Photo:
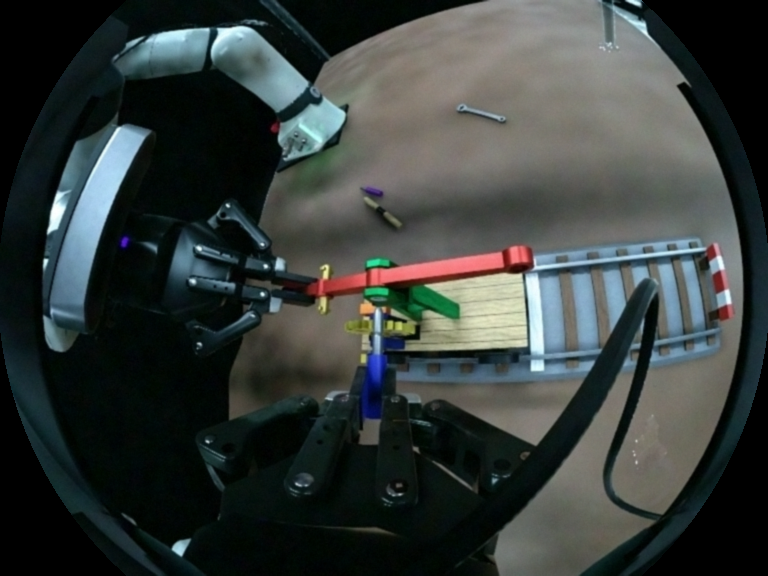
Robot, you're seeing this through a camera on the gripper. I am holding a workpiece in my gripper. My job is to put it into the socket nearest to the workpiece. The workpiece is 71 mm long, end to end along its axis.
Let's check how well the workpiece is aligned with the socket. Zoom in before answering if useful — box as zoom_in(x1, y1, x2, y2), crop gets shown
zoom_in(320, 270, 420, 370)
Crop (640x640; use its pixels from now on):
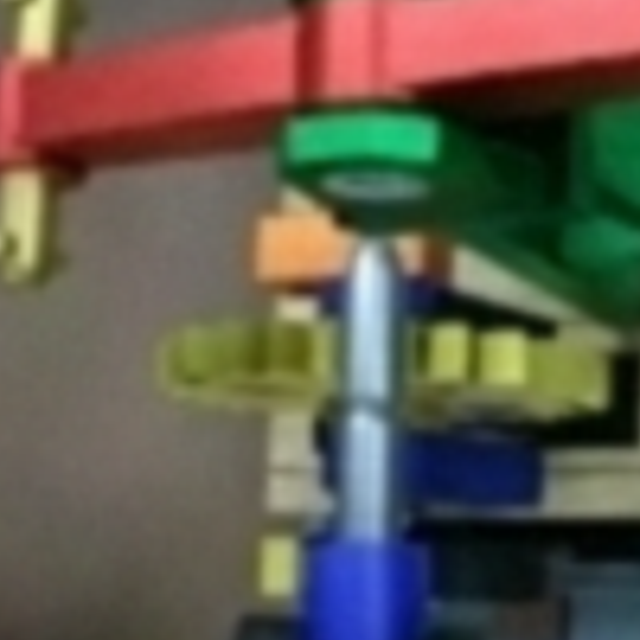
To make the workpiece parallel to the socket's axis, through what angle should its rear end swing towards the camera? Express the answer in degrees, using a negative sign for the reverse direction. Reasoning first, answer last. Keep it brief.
If it were straight, the workpiece would be seen about 79° from end-on
It's seen about 74° from end-on
Its rear end leans 79 - 74 = 5° towards the camera, so its leading end points away from the camera
So: -5
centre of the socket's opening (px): (376, 185)
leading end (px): (375, 244)
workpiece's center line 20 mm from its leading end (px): (370, 435)
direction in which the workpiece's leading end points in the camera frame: [0.02, -0.94, 0.35]
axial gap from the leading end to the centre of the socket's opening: 8.3 mm
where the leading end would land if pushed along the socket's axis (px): (379, 166)
